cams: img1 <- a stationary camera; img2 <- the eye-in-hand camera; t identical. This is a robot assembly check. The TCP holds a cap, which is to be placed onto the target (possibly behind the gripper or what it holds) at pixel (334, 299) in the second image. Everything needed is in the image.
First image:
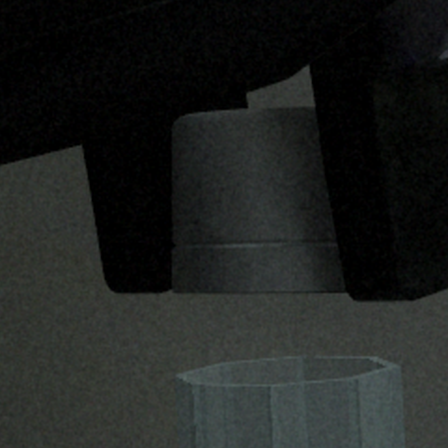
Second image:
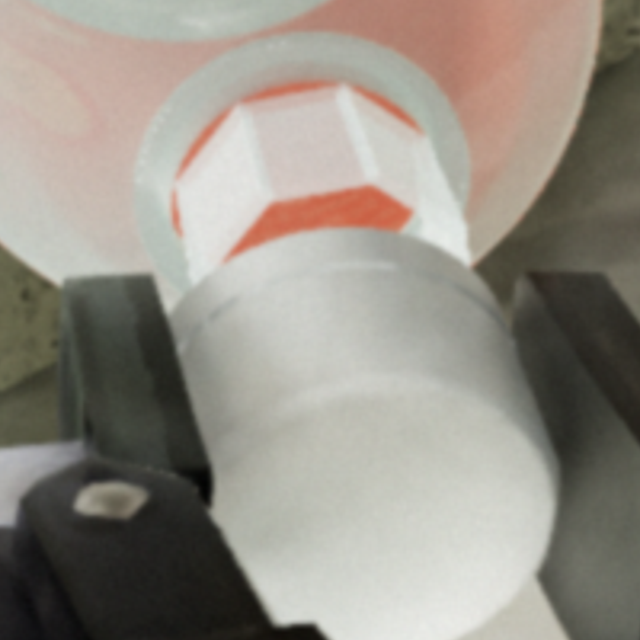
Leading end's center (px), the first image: (309, 292)
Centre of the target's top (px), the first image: (287, 370)
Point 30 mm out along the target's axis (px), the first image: (273, 104)
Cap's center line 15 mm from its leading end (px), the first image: (307, 159)
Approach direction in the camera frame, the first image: [0.05, 0.99, 0.12]
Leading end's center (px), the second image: (326, 375)
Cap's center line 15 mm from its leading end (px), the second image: (359, 494)
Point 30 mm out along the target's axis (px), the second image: (396, 504)
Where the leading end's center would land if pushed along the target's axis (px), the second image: (311, 322)
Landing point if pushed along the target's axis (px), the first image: (313, 368)
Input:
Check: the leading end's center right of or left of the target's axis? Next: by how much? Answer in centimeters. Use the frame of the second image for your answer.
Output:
0.25 cm left
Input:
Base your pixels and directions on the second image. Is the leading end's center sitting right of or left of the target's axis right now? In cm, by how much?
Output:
0.25 cm left
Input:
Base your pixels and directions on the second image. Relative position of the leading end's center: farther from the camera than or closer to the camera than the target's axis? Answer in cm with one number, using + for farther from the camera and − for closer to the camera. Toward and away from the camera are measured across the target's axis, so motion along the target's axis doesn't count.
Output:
0.17
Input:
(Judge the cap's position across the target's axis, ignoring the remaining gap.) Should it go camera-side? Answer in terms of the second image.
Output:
Yes.
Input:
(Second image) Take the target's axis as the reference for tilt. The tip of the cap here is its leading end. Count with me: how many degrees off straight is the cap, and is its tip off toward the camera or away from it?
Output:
6 degrees, toward the camera.
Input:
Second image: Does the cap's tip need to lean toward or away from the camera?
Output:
It needs to lean away from the camera.
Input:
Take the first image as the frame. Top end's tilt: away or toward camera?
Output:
away
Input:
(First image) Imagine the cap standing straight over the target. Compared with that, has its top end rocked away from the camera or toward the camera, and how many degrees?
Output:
Away from the camera, 5 degrees.
